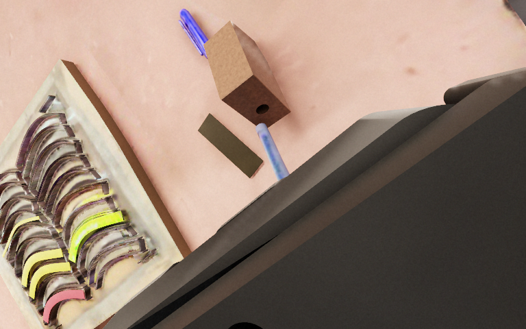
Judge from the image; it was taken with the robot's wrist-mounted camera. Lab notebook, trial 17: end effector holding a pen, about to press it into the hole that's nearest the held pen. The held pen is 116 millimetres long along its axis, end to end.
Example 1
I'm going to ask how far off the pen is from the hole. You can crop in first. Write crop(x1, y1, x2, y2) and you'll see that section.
crop(220, 90, 320, 190)
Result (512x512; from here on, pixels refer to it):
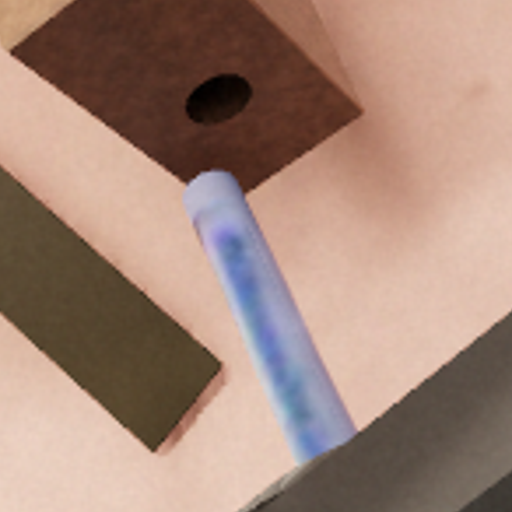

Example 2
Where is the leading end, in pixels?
[210, 195]

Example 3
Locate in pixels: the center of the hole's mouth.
[218, 99]

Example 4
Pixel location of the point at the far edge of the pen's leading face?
[219, 215]

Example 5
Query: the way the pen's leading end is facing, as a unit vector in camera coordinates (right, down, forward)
[-0.29, -0.69, 0.66]

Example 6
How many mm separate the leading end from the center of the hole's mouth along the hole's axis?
5 mm

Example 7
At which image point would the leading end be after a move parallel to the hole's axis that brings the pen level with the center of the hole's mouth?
[198, 163]

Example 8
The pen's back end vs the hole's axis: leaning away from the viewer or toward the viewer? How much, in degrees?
11° toward

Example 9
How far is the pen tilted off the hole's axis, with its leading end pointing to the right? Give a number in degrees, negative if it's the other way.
-3

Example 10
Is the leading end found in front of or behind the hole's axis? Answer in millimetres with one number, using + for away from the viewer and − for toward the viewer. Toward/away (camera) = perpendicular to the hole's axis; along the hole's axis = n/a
10

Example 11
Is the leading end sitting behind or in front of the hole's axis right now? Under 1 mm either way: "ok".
behind
